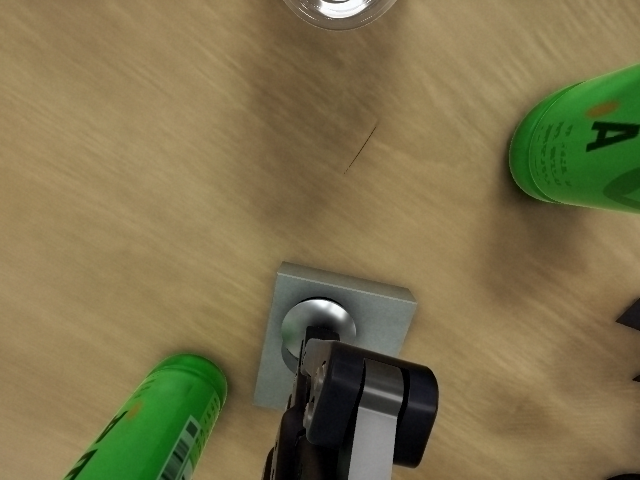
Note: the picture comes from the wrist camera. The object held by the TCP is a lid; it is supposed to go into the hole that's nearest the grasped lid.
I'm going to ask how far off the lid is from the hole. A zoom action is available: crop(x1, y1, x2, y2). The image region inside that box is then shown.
crop(190, 220, 410, 440)
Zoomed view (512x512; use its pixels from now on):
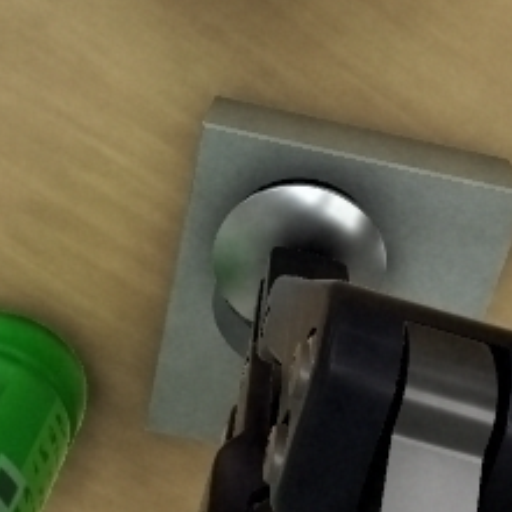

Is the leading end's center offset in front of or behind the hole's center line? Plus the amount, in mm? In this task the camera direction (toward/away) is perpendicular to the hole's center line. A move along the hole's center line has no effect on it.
in front, 24.2 mm

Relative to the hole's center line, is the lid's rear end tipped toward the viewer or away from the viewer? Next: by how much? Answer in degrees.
toward, 1°

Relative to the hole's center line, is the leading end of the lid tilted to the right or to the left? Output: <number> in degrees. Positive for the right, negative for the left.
-1

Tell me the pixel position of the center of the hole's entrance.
x=297, y=307

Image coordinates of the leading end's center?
x=299, y=245

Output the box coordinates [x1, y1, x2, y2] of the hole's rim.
[212, 233, 382, 375]

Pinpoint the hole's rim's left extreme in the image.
x=212, y=302

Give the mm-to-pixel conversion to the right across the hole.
3.1

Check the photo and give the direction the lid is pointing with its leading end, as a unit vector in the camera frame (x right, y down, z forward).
[0.02, -0.27, 0.96]

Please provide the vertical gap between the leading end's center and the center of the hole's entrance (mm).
1.5 mm

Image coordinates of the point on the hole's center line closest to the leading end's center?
x=296, y=311

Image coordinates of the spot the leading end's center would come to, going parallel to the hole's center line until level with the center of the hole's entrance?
x=300, y=242
